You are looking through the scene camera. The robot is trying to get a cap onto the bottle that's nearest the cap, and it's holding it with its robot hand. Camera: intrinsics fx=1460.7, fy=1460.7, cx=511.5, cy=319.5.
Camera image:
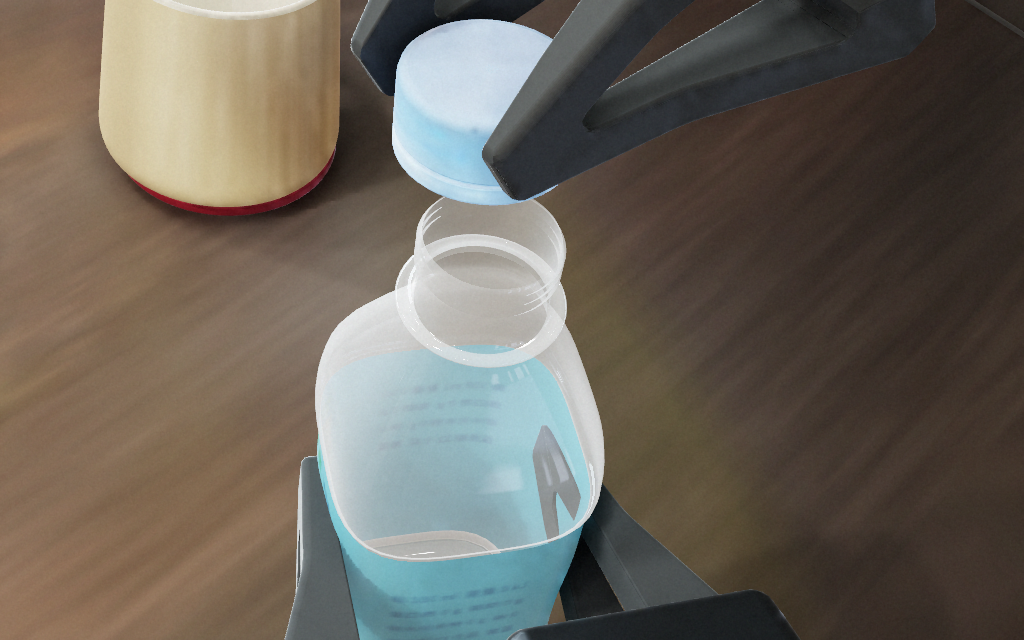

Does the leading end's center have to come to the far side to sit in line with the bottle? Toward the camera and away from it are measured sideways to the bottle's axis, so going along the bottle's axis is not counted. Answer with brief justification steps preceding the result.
Leading end at [483, 146], bottle at [493, 237]
Gap along the axis ≈ 20.2 mm
Pushed straight on, it lands at [468, 229]
Its miss has a component of 3.0 px to the far side
Scale that way ≈ 3.99 px/mm
Offset = 3.0 / 3.99 = 0.8 mm
Answer: no
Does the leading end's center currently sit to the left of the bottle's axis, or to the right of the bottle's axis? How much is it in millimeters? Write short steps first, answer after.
Leading end at [483, 146], bottle at [493, 237]
Gap along the axis ≈ 20.2 mm
Pushed straight on, it lands at [468, 229]
Its miss has a component of 25.8 px left
Scale that way ≈ 5.62 px/mm
Offset = 25.8 / 5.62 = 4.6 mm
Answer: left, 4.6 mm
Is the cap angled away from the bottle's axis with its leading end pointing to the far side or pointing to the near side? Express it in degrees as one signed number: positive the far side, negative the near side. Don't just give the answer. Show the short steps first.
Leading end at [483, 146]
10 mm back along its center line: [488, 98]
If it were straight, that would be at [491, 100]
The difference has a component of 1.9 px to the far side
At about 3.99 px/mm, that's 1.9 / 3.99 = 0.5 mm
Its tail end leans asin(0.5 / 10) = 3° that way, so its leading end points to the near side
Answer: -3
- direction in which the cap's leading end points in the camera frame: [-0.10, 0.69, 0.71]
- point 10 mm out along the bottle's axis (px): [501, 197]
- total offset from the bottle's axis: 4.7 mm
